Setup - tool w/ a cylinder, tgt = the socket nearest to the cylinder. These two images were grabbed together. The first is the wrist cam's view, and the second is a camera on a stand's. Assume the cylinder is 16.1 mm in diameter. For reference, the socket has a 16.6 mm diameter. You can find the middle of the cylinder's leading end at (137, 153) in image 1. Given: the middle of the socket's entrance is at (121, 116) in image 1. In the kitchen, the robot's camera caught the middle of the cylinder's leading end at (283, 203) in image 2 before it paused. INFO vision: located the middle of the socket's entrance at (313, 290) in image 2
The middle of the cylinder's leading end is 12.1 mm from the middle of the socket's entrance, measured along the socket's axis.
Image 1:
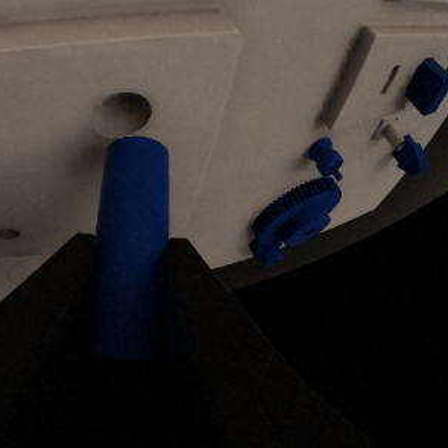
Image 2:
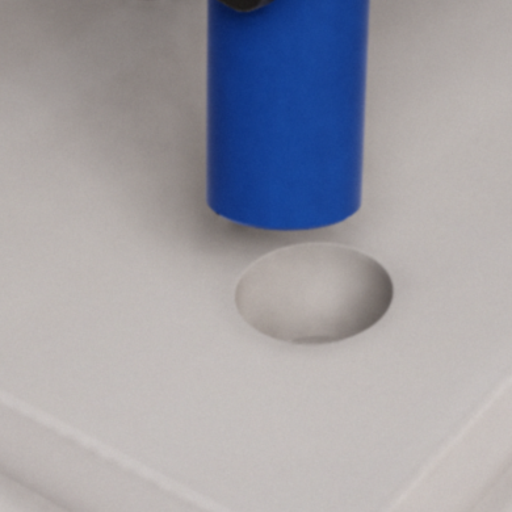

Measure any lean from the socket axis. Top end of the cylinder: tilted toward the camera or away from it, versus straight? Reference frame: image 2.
Away
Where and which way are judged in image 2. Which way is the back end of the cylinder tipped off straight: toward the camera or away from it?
The back end is tipped away from the camera.
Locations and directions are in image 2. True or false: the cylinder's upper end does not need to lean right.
true
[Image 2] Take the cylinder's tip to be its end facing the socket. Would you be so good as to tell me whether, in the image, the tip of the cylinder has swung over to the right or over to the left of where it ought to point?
It has swung 5° over to the left.
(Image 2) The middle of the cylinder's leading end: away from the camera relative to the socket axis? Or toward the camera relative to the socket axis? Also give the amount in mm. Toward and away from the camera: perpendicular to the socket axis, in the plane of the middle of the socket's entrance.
0.2 mm toward
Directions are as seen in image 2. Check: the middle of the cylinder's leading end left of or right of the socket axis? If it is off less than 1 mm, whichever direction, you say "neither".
Left
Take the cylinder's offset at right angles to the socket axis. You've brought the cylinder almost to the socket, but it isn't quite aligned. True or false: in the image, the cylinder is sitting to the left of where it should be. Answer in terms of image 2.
True
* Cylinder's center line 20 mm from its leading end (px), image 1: (132, 226)
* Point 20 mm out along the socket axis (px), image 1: (138, 175)
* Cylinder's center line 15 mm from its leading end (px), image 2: (286, 65)
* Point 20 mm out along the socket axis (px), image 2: (303, 138)
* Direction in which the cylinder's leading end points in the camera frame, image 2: [0.01, 0.94, 0.35]
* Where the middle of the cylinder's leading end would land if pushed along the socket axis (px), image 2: (289, 293)
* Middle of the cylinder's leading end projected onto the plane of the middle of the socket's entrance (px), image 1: (127, 120)
